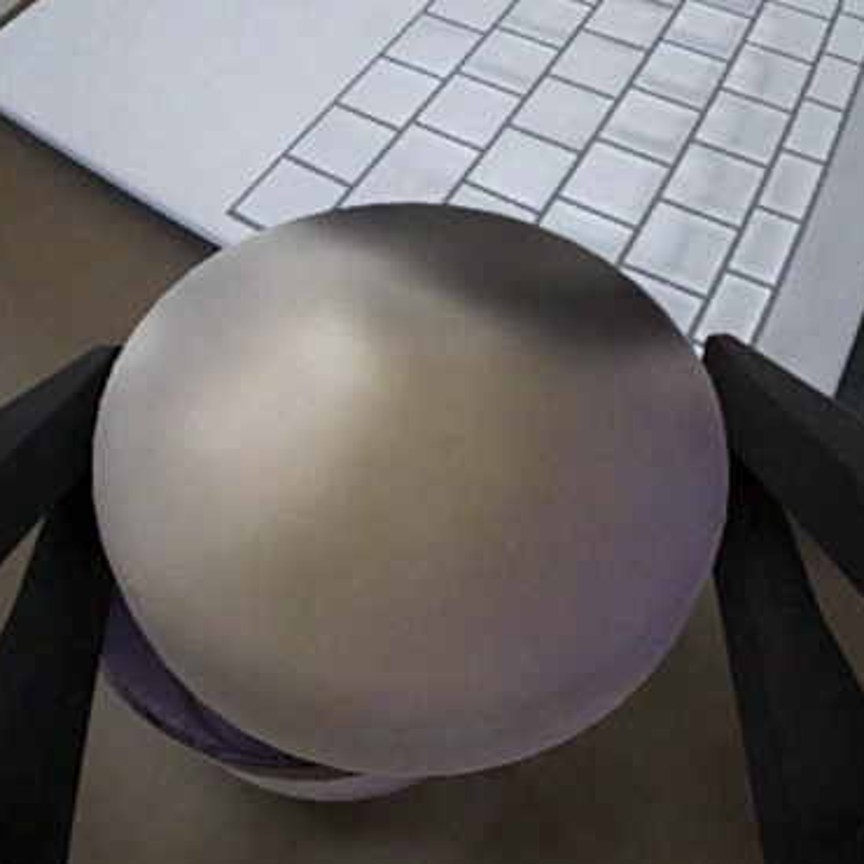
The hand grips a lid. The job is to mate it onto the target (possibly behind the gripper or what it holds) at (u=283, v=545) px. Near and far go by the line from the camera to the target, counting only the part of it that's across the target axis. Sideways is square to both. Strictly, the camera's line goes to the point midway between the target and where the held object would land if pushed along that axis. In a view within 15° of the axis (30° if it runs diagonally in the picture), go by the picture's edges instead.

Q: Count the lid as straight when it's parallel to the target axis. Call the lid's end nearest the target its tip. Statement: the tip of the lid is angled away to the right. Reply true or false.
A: false
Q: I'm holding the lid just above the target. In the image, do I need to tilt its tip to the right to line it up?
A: Yes
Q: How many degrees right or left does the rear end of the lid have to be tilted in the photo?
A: 7° left.
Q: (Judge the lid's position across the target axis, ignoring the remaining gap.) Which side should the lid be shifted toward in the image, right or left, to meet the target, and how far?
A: Left, 17.8 mm
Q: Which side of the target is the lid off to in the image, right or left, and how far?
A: Right, 17.8 mm
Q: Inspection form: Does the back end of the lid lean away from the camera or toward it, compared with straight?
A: The back end leans 4° away from the camera.
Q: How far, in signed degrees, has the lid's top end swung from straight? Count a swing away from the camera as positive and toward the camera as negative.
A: +4°
